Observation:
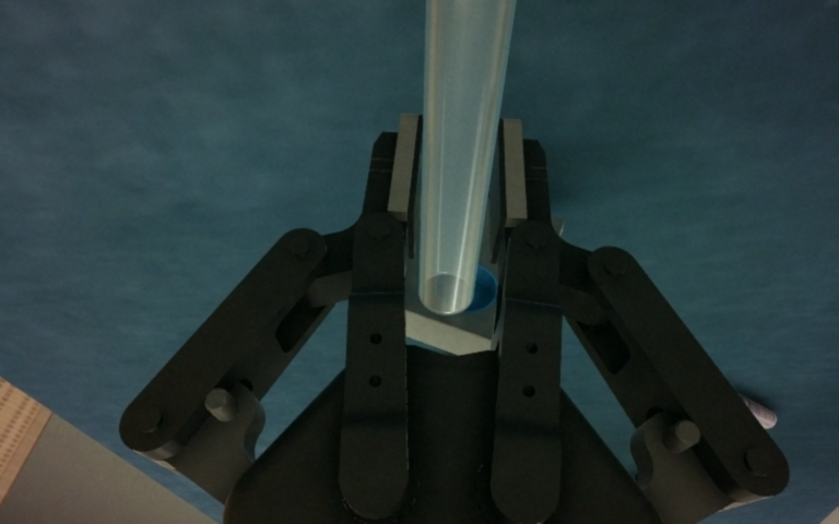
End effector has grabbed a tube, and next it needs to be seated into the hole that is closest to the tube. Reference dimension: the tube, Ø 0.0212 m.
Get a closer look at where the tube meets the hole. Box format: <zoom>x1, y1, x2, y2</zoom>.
<zoom>310, 140, 620, 450</zoom>
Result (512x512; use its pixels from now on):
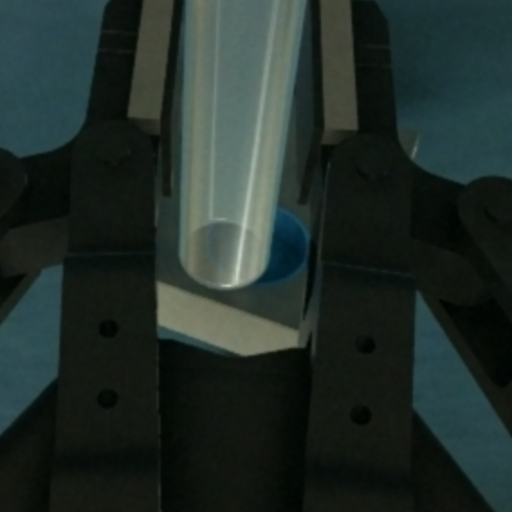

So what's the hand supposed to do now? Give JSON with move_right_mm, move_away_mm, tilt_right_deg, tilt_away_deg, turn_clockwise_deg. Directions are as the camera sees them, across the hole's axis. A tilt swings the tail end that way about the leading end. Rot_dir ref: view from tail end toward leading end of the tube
{"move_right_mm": 7.8, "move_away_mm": 12.6, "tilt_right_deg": 0, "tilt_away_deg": 0, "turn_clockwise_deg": 0}

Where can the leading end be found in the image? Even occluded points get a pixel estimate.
(224, 254)

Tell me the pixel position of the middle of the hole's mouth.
(257, 242)

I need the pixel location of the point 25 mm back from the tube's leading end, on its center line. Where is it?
(230, 181)

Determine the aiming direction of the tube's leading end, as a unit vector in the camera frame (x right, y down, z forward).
[-0.02, 0.66, 0.75]

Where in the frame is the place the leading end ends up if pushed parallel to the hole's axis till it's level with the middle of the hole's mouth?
(221, 279)

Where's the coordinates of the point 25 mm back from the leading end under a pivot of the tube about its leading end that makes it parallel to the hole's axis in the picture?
(230, 181)
